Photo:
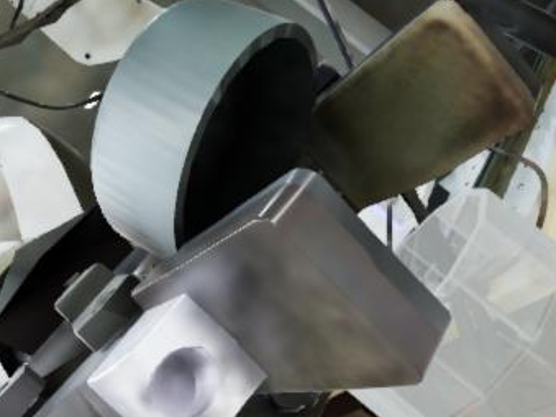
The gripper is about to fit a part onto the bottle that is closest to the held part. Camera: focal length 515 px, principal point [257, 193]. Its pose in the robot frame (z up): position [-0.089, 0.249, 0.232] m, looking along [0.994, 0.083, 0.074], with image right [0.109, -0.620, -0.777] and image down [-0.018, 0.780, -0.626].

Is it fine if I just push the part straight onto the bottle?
No. Tilt the part's rear end 14 degrees up in the image and 17 degrees towards the camera, pivoting on its leading end. Then guide it straight on.
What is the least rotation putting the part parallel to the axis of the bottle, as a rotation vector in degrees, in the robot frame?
[15, -16, 0]
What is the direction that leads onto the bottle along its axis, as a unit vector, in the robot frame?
[0.00, 0.00, -1.00]
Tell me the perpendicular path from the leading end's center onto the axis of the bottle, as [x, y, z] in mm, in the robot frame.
[-0.3, 0.7, 0.0]
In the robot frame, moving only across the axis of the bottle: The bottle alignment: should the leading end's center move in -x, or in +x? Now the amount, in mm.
-x, 0.3 mm
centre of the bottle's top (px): [401, 278]
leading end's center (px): [257, 158]
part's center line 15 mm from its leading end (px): [180, 124]
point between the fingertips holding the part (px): [455, 127]
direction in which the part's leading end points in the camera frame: [0.85, 0.39, -0.36]
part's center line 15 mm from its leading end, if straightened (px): [183, 98]
